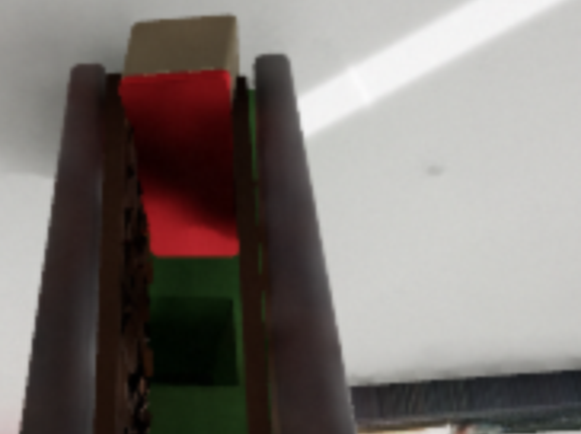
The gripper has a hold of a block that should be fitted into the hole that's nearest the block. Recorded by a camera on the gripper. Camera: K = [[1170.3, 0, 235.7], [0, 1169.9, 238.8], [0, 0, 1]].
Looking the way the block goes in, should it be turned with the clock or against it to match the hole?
Against it

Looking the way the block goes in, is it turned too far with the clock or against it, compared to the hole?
With it

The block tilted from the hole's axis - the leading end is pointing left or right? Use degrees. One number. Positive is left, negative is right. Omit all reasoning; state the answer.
-11

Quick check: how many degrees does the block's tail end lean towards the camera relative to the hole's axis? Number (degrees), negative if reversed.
4

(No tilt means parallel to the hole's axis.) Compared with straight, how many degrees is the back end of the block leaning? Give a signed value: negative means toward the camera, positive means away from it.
-4°

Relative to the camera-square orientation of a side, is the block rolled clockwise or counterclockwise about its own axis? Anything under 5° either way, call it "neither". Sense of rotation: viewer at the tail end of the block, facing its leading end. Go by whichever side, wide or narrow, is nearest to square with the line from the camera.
clockwise

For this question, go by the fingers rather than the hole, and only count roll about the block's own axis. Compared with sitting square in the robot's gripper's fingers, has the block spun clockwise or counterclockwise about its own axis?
clockwise

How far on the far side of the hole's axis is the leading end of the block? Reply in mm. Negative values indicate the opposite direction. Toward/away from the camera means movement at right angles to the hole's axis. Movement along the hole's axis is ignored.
10.3
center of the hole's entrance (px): [176, 339]
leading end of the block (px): [198, 229]
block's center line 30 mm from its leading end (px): [177, 69]
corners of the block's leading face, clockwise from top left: [161, 198], [244, 202], [237, 261], [151, 256]
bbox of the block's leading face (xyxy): [151, 198, 244, 261]
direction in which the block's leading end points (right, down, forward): [0.05, 0.57, 0.82]
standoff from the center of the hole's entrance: 10.9 mm
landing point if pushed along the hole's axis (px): [188, 276]
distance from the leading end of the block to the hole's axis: 10.3 mm
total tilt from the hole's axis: 12°
